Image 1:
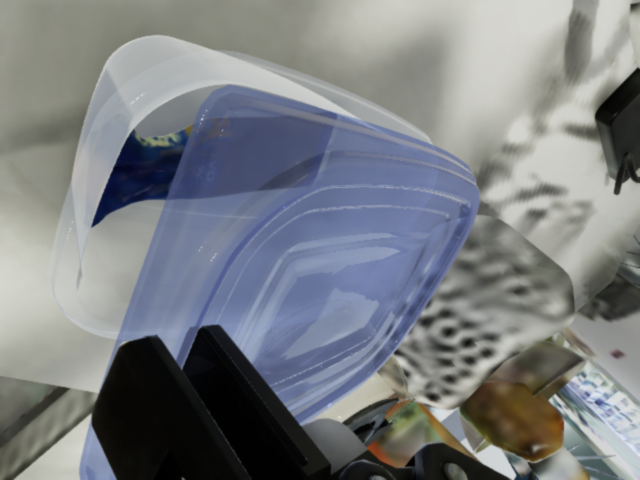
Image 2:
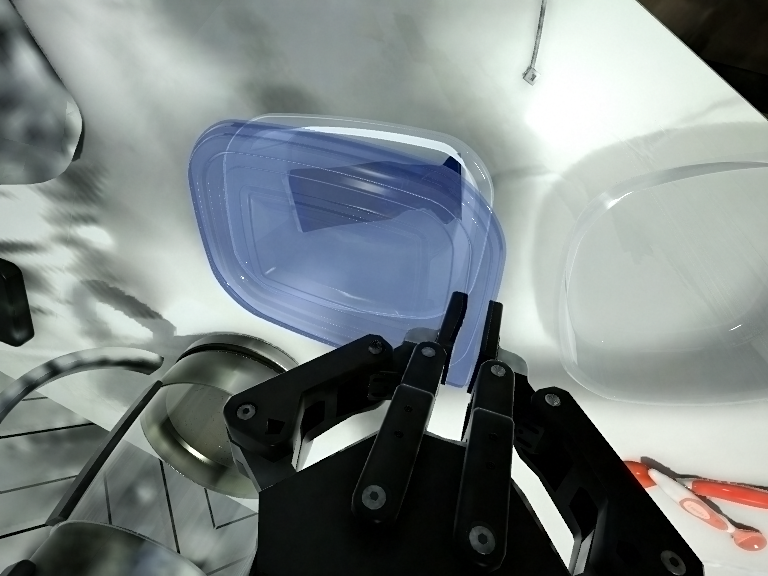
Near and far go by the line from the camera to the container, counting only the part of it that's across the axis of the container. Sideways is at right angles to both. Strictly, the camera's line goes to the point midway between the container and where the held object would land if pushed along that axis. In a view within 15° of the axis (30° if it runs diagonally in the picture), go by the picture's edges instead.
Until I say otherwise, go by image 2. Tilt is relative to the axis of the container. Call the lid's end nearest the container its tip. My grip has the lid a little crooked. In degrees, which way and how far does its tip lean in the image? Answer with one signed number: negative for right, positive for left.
-11.7°

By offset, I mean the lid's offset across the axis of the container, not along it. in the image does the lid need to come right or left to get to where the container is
left

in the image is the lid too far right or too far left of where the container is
too far right

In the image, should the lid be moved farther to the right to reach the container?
No

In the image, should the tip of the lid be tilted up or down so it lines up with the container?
down
